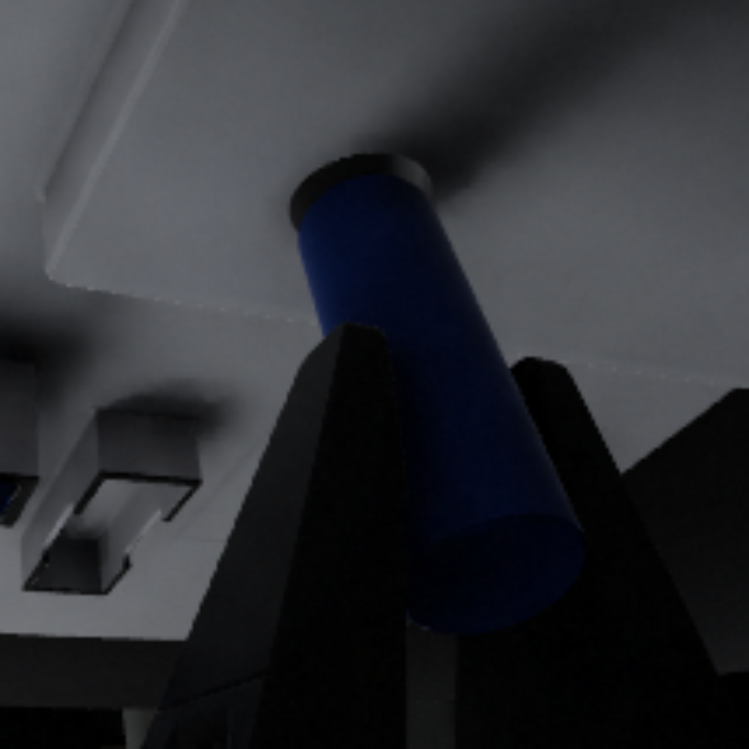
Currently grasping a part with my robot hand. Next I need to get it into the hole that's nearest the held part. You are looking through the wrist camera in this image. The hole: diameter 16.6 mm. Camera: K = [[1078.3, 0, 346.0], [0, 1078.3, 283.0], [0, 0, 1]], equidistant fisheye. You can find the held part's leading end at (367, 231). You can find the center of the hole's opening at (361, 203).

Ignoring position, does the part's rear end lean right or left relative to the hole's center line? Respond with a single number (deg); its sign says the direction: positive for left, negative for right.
-4
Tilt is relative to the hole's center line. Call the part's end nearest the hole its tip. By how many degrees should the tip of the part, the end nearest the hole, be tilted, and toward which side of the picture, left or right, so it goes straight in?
4° to the right
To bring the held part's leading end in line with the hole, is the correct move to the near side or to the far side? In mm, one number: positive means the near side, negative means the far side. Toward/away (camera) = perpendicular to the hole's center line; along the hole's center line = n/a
-1
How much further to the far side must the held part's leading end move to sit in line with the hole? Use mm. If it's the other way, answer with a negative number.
1
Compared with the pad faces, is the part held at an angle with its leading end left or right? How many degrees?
0 degrees
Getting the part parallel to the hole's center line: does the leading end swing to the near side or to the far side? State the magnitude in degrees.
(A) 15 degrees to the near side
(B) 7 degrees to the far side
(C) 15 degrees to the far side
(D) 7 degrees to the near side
A
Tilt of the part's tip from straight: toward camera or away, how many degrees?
Away, 15°
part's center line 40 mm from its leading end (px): (465, 496)
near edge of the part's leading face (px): (351, 175)
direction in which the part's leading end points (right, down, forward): [-0.20, -0.61, 0.77]
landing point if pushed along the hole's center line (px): (359, 200)
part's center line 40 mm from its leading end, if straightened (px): (448, 557)
